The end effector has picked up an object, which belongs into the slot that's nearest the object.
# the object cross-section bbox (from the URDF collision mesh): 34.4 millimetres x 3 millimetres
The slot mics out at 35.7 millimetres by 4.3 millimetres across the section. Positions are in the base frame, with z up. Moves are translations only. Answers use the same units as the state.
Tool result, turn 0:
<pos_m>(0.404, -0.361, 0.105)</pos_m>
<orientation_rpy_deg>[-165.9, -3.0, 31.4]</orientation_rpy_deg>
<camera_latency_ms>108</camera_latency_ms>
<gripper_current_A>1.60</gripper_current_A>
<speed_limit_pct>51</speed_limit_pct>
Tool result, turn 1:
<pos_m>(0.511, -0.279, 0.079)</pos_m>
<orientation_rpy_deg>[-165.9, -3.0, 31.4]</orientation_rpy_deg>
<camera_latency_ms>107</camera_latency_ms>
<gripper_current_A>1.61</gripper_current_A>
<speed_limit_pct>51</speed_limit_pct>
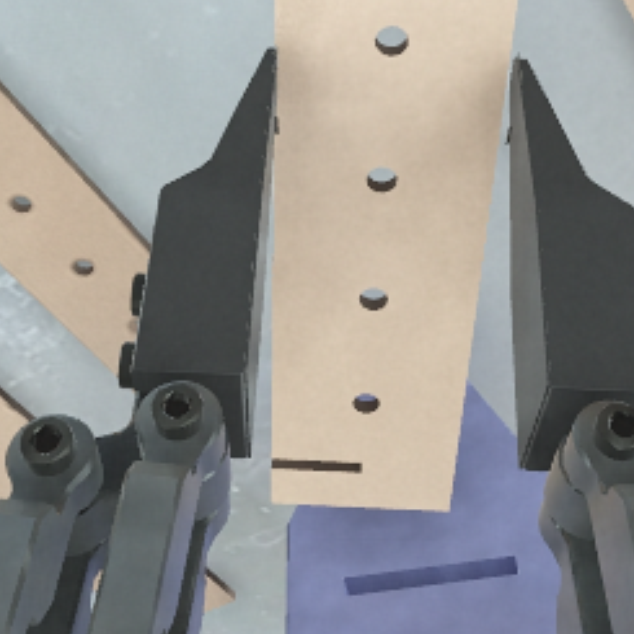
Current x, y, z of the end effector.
(0.511, -0.279, 0.079)
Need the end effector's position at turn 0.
(0.404, -0.361, 0.105)
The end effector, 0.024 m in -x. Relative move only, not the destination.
(-0.024, 0.000, 0.000)
